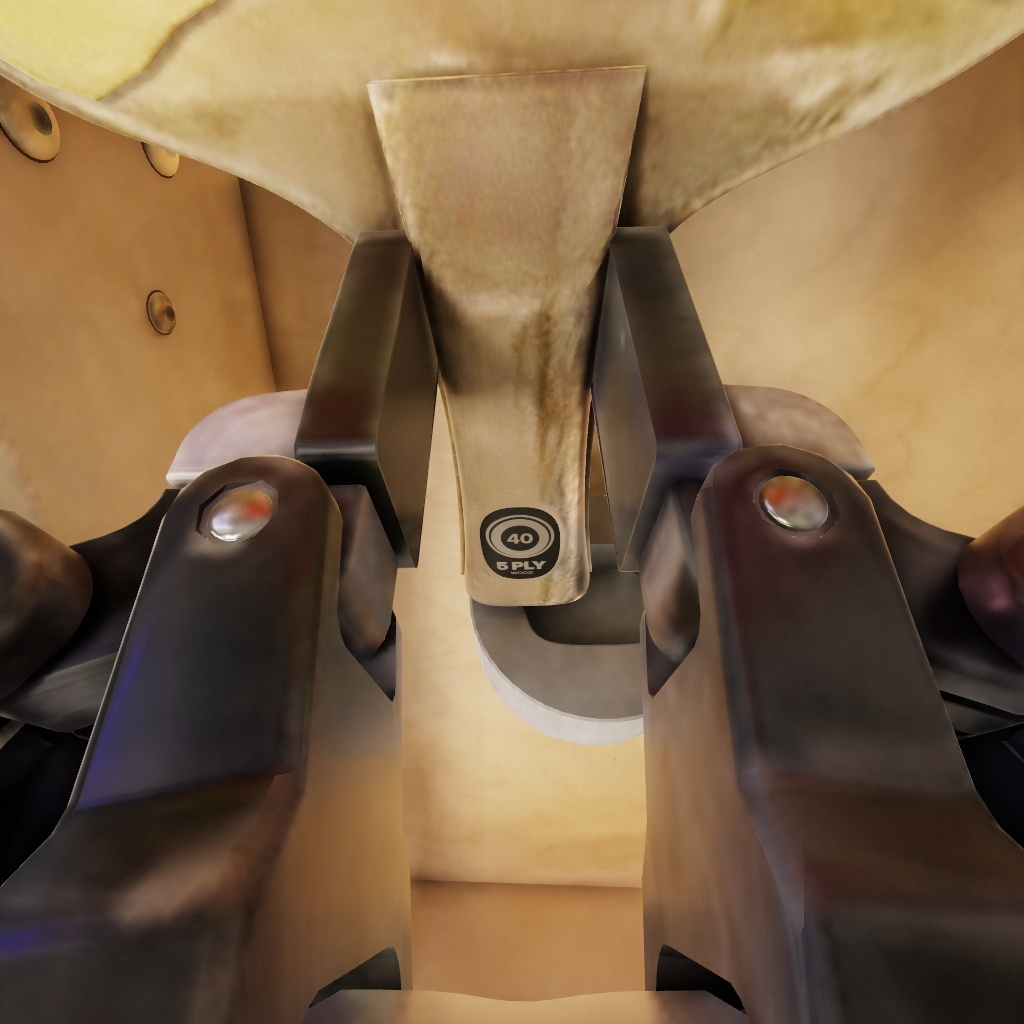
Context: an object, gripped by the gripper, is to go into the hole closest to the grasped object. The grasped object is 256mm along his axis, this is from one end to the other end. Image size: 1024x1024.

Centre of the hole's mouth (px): (594, 591)

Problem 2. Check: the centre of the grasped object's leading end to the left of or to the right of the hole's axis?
Left
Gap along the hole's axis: 2 mm

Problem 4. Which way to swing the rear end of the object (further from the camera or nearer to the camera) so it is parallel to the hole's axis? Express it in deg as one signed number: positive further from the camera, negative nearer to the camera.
-1

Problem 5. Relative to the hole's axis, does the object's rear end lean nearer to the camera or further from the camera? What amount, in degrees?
1° further
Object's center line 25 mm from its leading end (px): (525, 507)

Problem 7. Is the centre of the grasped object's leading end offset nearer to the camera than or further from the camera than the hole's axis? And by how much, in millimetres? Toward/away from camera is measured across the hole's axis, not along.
4 mm further

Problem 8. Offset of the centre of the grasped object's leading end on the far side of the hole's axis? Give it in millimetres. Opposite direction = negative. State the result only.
+4
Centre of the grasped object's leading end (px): (525, 565)
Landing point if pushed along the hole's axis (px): (525, 568)
